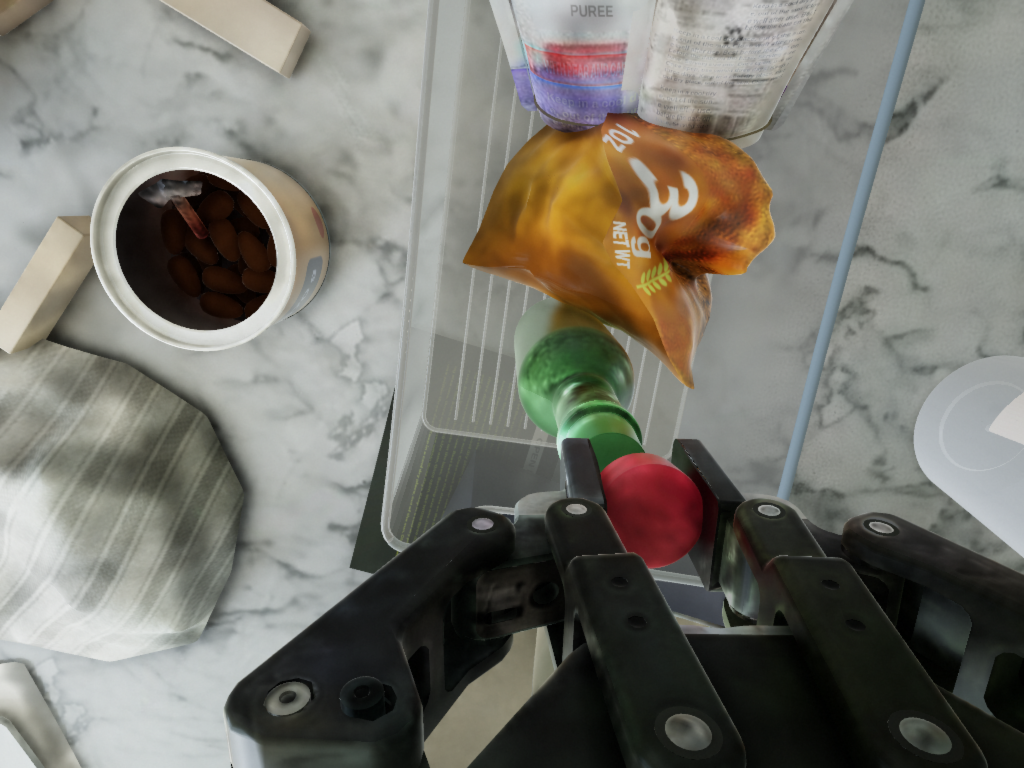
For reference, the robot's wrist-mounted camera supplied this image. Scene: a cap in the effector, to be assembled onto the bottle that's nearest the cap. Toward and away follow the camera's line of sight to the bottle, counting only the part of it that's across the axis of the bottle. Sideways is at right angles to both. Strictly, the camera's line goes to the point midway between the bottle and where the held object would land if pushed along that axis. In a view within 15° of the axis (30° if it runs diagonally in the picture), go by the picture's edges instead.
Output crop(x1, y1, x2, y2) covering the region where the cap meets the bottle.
crop(500, 370, 700, 570)
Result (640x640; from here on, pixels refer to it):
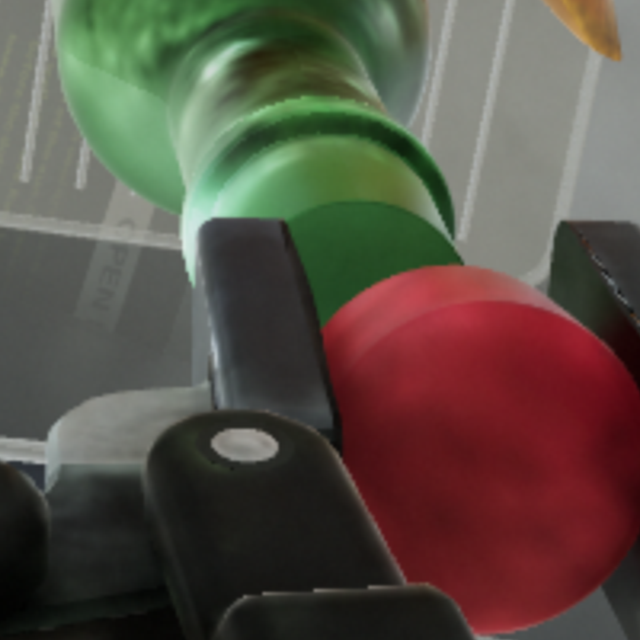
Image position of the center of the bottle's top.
[352, 316]
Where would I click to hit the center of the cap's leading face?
[445, 419]
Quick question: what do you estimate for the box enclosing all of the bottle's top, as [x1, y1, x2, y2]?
[229, 200, 474, 427]
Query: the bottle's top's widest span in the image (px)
247
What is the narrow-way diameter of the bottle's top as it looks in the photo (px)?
225
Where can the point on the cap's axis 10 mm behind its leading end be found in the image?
[477, 458]
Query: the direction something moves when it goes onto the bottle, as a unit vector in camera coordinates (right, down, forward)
[-0.01, -0.27, 0.96]
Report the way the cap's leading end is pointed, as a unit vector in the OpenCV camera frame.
[-0.03, -0.10, 0.99]
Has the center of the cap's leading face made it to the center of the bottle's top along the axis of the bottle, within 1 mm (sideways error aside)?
no
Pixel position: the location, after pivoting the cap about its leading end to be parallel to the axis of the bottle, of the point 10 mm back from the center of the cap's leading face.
[474, 481]
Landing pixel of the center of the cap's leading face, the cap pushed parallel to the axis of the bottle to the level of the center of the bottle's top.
[392, 305]
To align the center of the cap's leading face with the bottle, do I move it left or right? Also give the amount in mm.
3.6 mm left
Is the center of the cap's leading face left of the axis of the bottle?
no
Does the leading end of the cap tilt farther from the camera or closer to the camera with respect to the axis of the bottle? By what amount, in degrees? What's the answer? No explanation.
8.7 degrees farther
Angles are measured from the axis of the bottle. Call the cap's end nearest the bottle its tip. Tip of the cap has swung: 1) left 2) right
1
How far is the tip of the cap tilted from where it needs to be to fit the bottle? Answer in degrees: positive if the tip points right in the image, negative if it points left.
-4.9°
